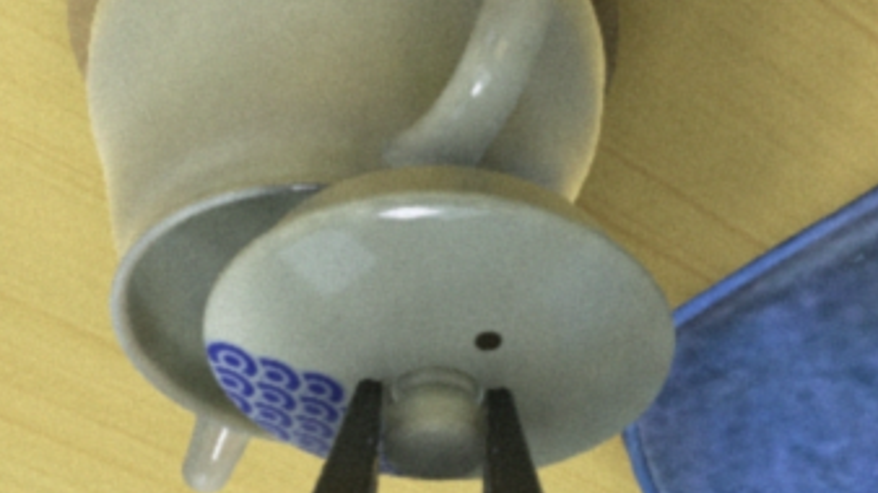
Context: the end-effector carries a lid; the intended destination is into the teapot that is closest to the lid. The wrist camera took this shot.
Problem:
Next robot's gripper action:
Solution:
Move the lid 16.1 mm left and 12.8 mm away from the camera. Then push it straight in.
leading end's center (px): (441, 286)
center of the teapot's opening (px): (324, 330)
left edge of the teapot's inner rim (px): (122, 317)
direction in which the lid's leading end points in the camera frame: [0.02, -0.74, 0.68]
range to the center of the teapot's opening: 23.3 cm
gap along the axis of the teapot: 0.9 mm
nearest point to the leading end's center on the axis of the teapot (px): (324, 334)
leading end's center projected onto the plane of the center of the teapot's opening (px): (441, 281)
